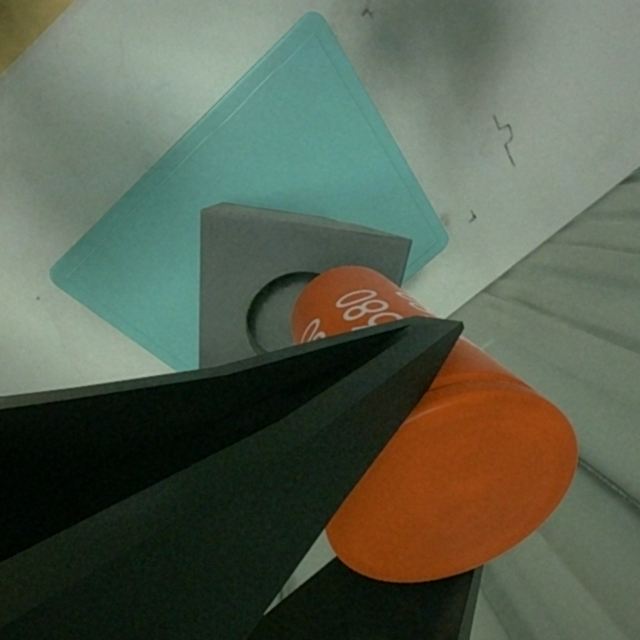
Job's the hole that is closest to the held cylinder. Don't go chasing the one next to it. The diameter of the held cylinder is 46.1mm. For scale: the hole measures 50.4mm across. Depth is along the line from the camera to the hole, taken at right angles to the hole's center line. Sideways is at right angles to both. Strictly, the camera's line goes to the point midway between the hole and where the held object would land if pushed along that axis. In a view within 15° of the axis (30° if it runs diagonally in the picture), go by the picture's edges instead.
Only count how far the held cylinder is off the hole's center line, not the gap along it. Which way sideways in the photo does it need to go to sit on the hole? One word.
left

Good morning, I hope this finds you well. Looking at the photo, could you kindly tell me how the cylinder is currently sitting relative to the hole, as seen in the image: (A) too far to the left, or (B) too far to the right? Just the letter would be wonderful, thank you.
B

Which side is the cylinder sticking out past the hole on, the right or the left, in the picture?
right

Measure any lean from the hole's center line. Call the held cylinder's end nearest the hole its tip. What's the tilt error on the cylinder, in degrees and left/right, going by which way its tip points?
3.5° right
